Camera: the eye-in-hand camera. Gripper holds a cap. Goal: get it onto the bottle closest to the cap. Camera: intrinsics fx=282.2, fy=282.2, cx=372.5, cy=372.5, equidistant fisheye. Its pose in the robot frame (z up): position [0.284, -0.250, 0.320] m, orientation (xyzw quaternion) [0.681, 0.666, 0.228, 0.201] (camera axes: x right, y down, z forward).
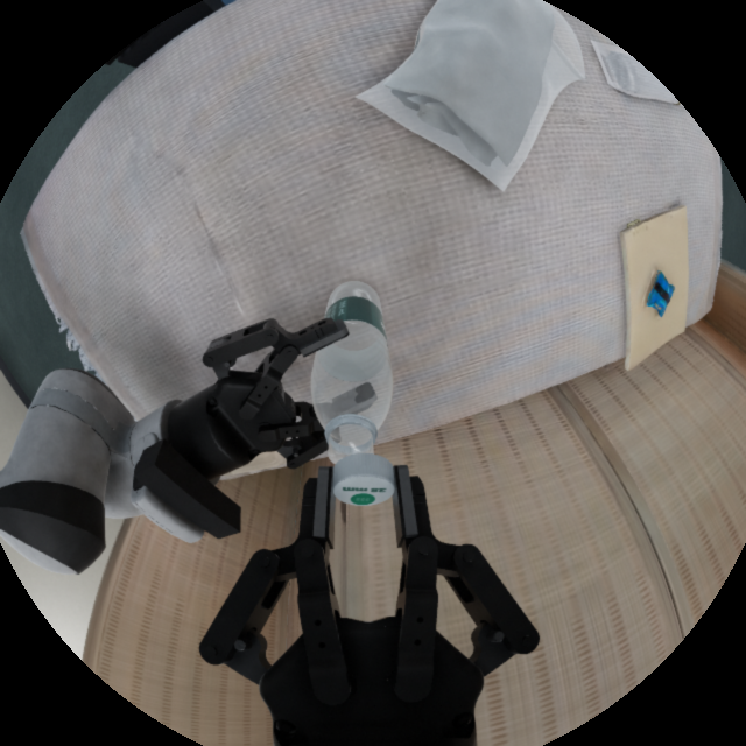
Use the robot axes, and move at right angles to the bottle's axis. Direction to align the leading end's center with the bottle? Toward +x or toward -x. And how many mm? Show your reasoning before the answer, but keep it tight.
Move to the right ≈ -6.6 mm, along [0.05, 1.00, 0.00]
Move away from the viewer ≈ 6.5 mm, along [1.00, -0.05, 0.00]
x: -6.6 × 0.05 + 6.5 × 1.0 = 6.2 mm
Answer: +x, 6.2 mm

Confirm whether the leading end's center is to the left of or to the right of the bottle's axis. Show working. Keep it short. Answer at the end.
Leading end at [363, 470], bottle at [350, 455]
Gap along the axis ≈ 15.4 mm
Pushed straight on, it lands at [362, 448]
Its miss has a component of 11.9 px to the right
Scale that way ≈ 1.8 px/mm
Offset = 11.9 / 1.8 = 6.6 mm
Answer: right

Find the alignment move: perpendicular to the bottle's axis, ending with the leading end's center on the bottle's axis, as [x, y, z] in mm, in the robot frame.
[6.2, -6.9, 0.0]

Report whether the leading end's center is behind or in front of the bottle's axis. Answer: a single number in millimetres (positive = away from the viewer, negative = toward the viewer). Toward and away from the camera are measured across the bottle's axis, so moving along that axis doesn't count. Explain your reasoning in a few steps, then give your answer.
Leading end at [363, 470], bottle at [350, 455]
Gap along the axis ≈ 15.4 mm
Pushed straight on, it lands at [362, 448]
Its miss has a component of 7.2 px toward the viewer
Scale that way ≈ 1.11 px/mm
Offset = 7.2 / 1.11 = 6.5 mm
Answer: -6.5

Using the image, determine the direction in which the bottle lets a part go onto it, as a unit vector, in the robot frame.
[0.00, 0.00, -1.00]
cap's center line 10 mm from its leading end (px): [363, 487]
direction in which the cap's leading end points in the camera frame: [-0.05, -0.58, 0.81]
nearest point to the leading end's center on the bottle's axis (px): [350, 477]
